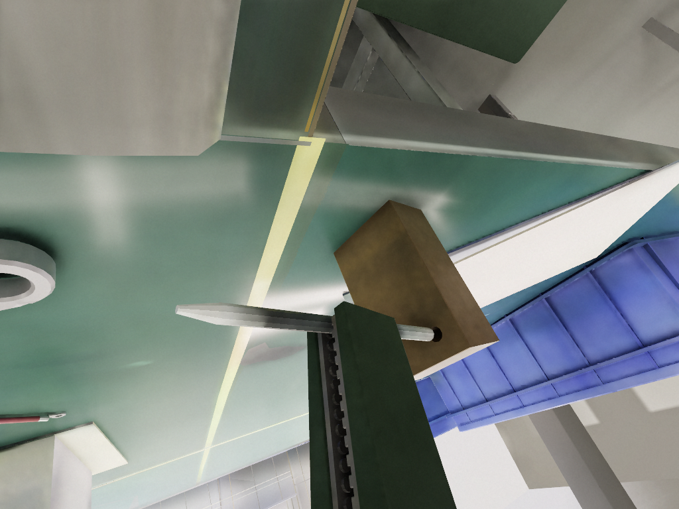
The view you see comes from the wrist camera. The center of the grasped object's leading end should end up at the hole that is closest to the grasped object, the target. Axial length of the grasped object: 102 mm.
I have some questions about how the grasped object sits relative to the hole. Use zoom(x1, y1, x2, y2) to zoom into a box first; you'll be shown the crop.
zoom(370, 290, 470, 390)
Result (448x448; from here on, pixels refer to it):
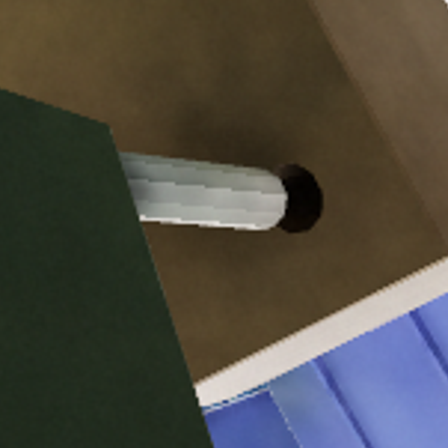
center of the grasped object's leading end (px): (267, 199)
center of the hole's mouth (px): (291, 198)
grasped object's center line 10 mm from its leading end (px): (204, 193)
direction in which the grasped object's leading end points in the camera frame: [0.74, 0.21, 0.64]
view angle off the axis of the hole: 31 degrees
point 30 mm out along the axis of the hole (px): (96, 227)
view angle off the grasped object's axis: 34 degrees
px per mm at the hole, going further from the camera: 9.4
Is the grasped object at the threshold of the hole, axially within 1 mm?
yes
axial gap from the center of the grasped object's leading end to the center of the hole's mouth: 0.7 mm
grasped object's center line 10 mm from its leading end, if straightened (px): (208, 208)
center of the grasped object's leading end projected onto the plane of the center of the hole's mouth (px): (271, 199)
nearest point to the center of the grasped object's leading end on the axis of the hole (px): (287, 198)
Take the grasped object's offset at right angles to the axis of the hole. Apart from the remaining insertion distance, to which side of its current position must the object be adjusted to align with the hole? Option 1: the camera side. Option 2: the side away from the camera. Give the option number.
1
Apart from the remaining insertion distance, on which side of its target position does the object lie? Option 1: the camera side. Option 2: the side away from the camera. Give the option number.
2
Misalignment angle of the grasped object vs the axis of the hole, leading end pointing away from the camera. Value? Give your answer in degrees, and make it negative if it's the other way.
-1
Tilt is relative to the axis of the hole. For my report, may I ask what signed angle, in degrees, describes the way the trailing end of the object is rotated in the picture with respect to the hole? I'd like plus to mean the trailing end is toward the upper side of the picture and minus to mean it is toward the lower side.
+8°
